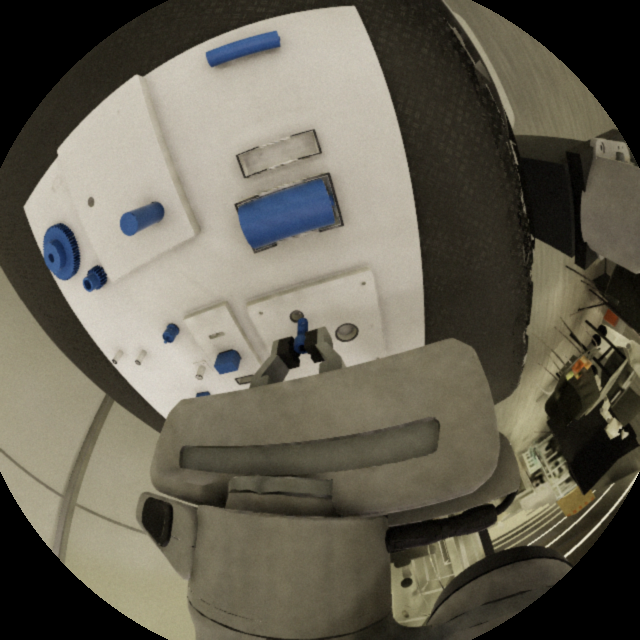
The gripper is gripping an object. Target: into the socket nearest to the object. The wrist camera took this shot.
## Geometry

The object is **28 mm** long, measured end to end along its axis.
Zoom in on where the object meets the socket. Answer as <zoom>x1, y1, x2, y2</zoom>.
<zoom>240, 270, 340, 370</zoom>
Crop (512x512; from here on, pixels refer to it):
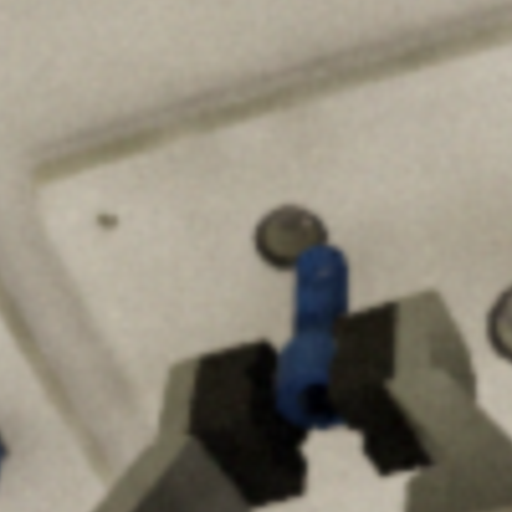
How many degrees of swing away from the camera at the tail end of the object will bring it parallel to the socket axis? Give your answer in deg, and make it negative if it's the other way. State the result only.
-8
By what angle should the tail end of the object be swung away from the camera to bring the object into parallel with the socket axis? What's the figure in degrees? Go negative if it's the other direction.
-8
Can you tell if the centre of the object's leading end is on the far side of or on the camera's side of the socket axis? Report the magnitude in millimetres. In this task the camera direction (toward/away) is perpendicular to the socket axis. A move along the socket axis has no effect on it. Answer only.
Camera's side, 6.3 mm
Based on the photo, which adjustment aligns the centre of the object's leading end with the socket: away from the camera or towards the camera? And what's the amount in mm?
Away, 6.3 mm
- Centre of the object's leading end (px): (321, 263)
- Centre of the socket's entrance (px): (290, 239)
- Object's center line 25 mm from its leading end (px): (320, 385)
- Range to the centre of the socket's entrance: 21.0 cm
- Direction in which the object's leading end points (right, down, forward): [-0.05, -0.68, 0.73]
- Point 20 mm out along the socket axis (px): (291, 310)
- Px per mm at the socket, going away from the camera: 4.9
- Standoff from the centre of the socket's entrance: 16.6 mm
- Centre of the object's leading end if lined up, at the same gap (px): (291, 297)
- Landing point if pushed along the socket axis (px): (319, 206)
